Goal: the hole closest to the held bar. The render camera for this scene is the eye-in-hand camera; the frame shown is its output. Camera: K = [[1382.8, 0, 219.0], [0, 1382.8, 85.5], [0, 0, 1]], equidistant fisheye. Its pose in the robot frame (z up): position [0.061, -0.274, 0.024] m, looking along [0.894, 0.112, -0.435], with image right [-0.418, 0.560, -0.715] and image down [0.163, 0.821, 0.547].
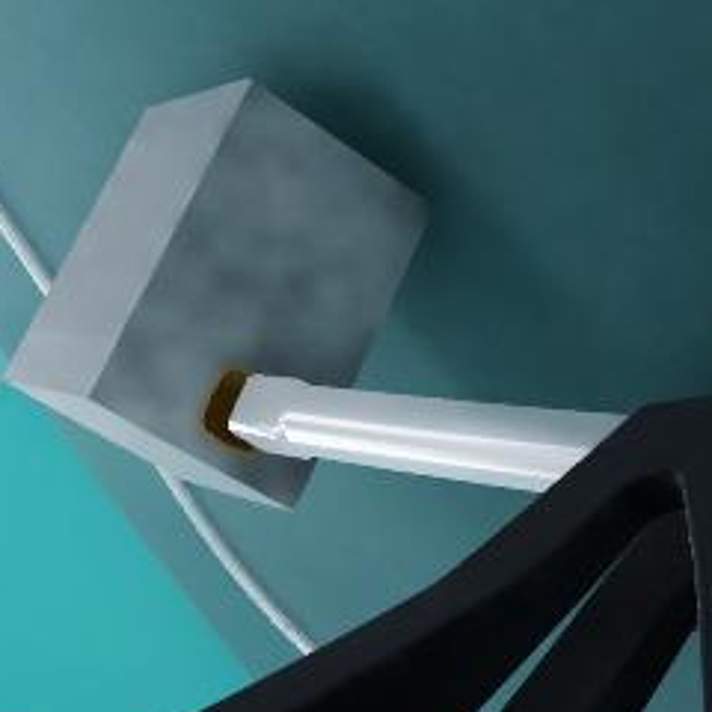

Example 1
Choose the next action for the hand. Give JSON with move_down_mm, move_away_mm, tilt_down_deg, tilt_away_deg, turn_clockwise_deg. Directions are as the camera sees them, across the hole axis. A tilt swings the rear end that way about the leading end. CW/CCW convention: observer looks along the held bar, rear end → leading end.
{"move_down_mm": 0.1, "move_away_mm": -0.8, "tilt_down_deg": 1, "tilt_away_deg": -10, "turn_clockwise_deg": 0}

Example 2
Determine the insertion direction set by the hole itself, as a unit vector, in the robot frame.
[1.00, -0.04, 0.00]

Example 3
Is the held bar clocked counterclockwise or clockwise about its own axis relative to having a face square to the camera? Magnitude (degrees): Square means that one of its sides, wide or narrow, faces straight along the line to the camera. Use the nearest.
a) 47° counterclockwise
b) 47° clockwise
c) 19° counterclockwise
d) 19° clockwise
d

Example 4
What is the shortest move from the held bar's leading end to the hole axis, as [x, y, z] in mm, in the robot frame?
[0.0, -0.5, 0.6]

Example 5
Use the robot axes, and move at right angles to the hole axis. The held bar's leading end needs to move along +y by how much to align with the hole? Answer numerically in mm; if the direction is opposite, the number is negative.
-0.5

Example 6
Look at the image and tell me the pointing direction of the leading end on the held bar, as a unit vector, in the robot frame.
[0.98, -0.16, 0.13]

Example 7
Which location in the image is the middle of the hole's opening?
[241, 410]

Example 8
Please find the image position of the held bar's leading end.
[255, 412]

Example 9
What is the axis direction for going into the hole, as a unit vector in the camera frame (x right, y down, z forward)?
[-0.44, 0.13, 0.89]

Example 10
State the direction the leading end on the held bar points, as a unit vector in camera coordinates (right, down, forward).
[-0.59, 0.10, 0.80]

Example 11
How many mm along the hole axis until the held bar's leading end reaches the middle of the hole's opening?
3.2 mm
